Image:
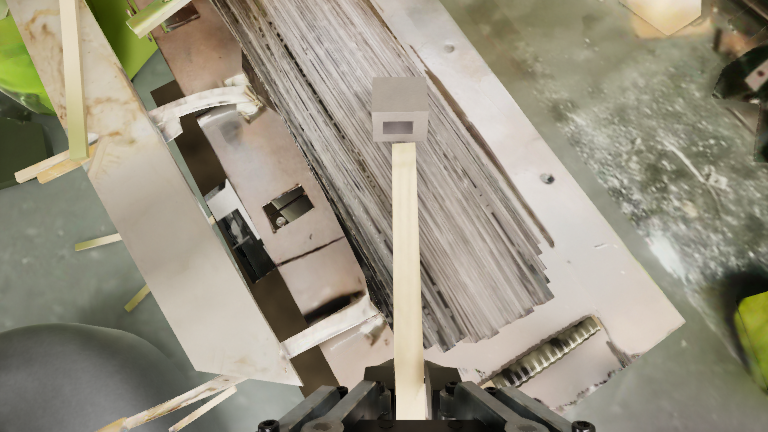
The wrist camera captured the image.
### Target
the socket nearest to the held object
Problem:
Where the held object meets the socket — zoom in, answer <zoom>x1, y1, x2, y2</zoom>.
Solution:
<zoom>310, 90, 470, 250</zoom>
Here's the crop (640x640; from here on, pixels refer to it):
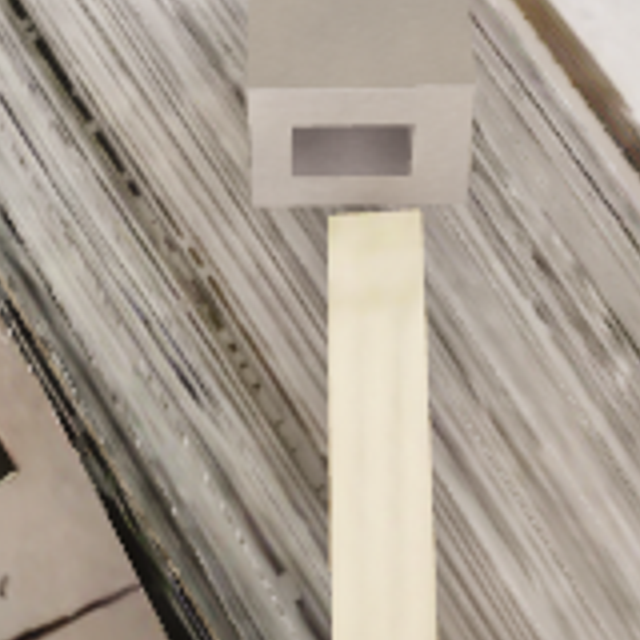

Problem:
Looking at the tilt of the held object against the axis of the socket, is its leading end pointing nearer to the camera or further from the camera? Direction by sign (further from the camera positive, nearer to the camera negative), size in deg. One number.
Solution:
-12.5

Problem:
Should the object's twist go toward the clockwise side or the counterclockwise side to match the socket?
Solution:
clockwise

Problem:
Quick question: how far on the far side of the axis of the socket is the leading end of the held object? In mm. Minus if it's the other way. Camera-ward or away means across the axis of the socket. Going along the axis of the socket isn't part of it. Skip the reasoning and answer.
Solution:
12.2

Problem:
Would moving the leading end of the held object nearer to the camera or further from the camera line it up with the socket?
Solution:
Nearer

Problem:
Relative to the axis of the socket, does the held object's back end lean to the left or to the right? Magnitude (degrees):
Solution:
Left, 0.7°

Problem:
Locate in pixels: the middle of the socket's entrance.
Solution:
(351, 151)

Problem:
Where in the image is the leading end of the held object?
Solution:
(375, 223)

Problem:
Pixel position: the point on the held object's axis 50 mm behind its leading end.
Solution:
(380, 514)

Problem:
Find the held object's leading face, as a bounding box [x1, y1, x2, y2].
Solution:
[326, 208, 423, 237]

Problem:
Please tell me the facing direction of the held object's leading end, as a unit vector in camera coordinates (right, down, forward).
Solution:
[0.00, -0.90, 0.43]

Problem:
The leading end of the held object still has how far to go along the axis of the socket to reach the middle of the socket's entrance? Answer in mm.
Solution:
2.9 mm

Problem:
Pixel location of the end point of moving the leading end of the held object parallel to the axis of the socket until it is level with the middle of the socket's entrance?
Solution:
(374, 210)
